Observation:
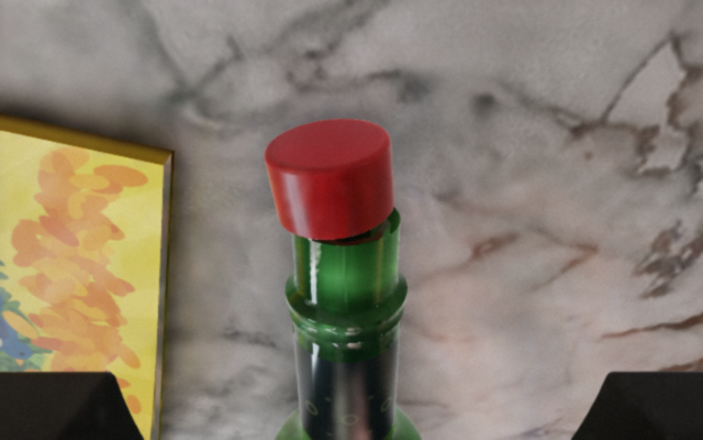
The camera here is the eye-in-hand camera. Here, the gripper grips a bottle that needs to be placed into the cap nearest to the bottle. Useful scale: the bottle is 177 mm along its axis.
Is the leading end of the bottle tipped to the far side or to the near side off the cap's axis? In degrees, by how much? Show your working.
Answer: Leading end at x=345, y=216
50 mm back along its center line: x=347, y=387
If it were straight, that would be at x=367, y=373
The difference has a component of 11.8 px to the near side
At about 3.25 px/mm, that's 11.8 / 3.25 = 3.6 mm
Its rear end leans asin(3.6 / 50) = 4° that way, so its leading end points to the far side
Answer: 4° to the far side
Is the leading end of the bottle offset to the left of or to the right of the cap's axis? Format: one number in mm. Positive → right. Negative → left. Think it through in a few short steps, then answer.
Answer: Leading end at x=345, y=216, cap at x=336, y=205
Gap along the axis ≈ 3.2 mm
Pushed straight in, it lands at x=343, y=203
Its miss has a component of 7.9 px right
Scale that way ≈ 5.01 px/mm
Offset = 7.9 / 5.01 = 1.6 mm
Answer: 1.6
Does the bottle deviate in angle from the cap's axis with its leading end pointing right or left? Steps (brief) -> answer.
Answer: Leading end at x=345, y=216
50 mm back along its center line: x=347, y=387
If it were straight, that would be at x=367, y=373
The difference has a component of 21.4 px left
At about 3.81 px/mm, that's 21.4 / 3.81 = 5.6 mm
Its rear end leans asin(5.6 / 50) = 6° that way, so its leading end points right
Answer: Right
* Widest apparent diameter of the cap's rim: 113 px
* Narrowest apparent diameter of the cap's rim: 59 px
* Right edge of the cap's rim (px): x=392, y=197
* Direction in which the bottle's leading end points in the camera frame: [0.00, -0.88, -0.48]
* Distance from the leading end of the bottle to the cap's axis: 1.6 mm
